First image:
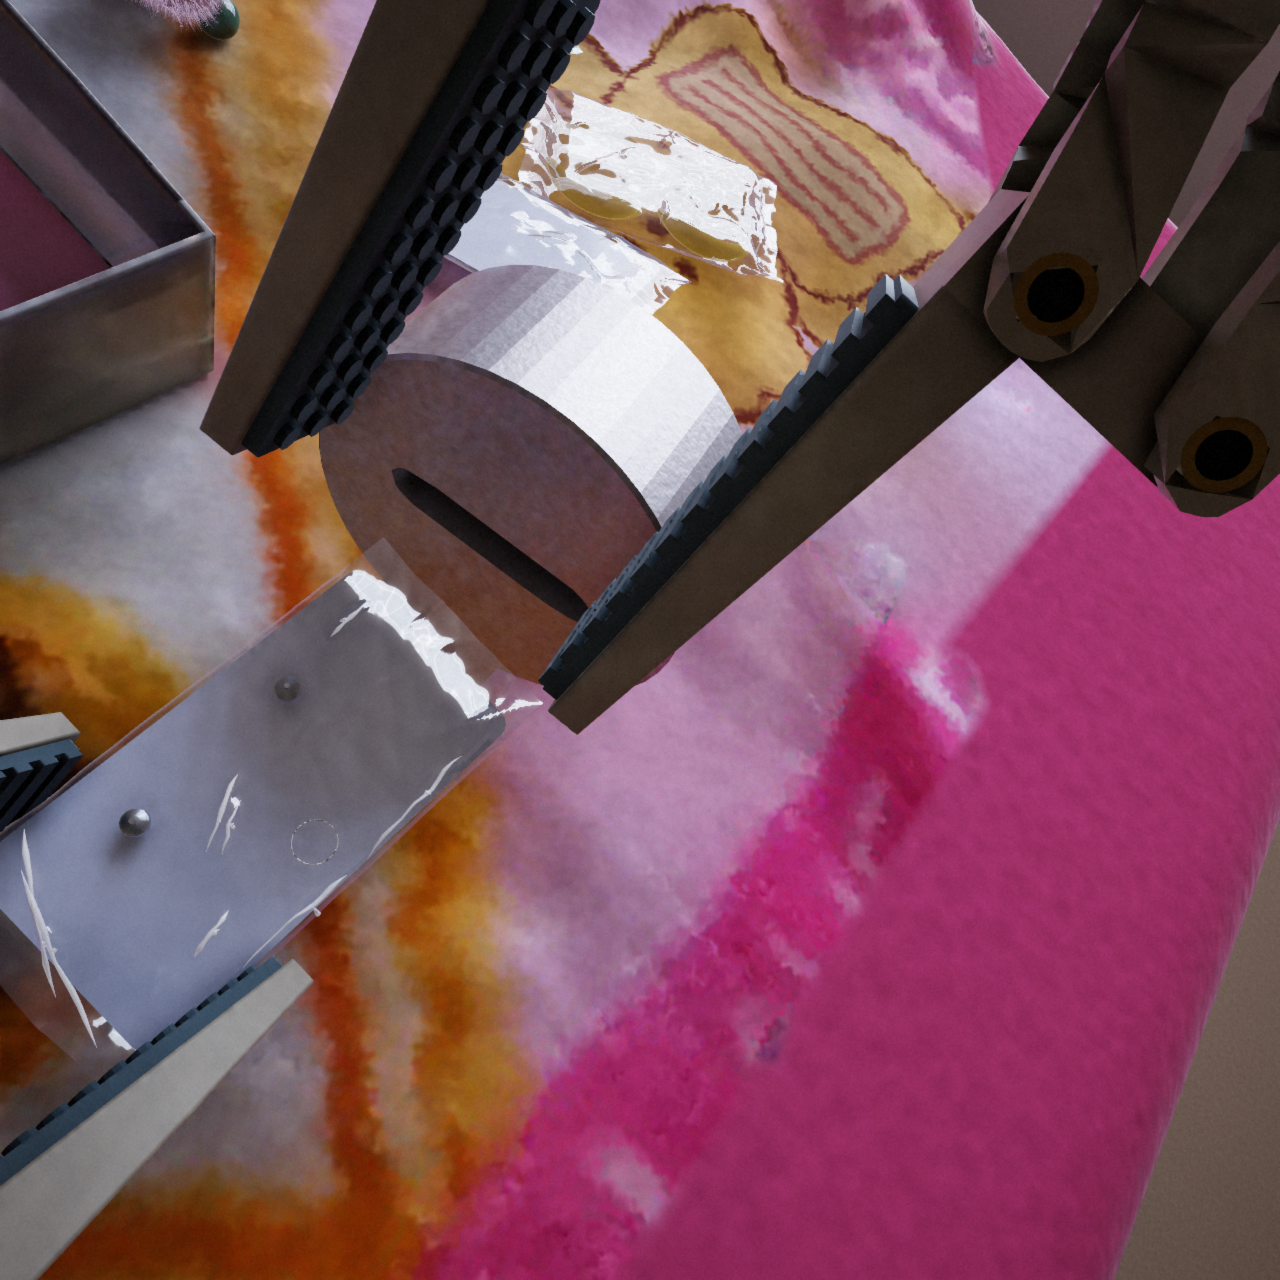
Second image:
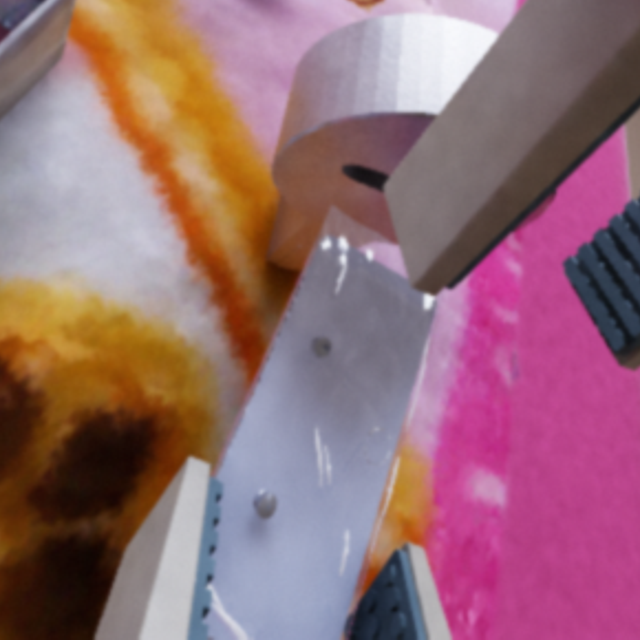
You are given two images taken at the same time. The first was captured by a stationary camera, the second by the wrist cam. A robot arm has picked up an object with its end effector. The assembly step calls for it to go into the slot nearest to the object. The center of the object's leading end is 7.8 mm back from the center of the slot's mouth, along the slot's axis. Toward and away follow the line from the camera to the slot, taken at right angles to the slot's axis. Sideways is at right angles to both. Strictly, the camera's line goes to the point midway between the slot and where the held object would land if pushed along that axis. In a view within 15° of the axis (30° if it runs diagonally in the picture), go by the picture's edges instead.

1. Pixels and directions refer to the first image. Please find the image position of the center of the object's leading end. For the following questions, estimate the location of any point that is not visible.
(463, 620)
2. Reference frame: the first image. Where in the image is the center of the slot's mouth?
(492, 547)
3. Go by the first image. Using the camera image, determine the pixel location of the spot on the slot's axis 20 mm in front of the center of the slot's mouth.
(419, 631)
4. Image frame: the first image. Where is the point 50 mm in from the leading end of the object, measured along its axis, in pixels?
(206, 835)
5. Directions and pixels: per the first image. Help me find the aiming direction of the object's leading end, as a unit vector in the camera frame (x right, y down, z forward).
[0.67, -0.63, 0.40]
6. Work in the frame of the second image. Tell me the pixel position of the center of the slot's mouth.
(411, 194)
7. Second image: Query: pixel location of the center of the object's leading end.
(392, 241)
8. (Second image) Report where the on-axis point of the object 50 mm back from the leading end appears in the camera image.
(306, 479)
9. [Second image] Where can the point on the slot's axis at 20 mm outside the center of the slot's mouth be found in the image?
(407, 278)
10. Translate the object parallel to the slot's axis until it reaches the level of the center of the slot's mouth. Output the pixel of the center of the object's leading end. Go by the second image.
(395, 211)
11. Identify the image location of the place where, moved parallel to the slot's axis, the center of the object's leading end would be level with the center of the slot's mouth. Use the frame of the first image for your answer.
(489, 589)
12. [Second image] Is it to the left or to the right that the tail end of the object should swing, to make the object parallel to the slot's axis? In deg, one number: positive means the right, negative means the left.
16
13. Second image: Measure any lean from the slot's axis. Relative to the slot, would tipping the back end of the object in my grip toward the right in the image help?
Yes
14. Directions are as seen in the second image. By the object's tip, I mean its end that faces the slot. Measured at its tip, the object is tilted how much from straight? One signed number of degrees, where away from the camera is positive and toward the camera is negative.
-3°
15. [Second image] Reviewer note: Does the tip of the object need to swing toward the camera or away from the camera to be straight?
The tip needs to swing 3° away from the camera.
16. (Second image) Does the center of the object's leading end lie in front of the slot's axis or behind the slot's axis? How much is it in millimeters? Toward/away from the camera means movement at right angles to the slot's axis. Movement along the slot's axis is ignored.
Behind, 10.4 mm
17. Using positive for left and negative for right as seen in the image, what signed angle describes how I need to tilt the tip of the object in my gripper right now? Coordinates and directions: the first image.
10°
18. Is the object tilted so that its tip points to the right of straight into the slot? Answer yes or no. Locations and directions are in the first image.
yes
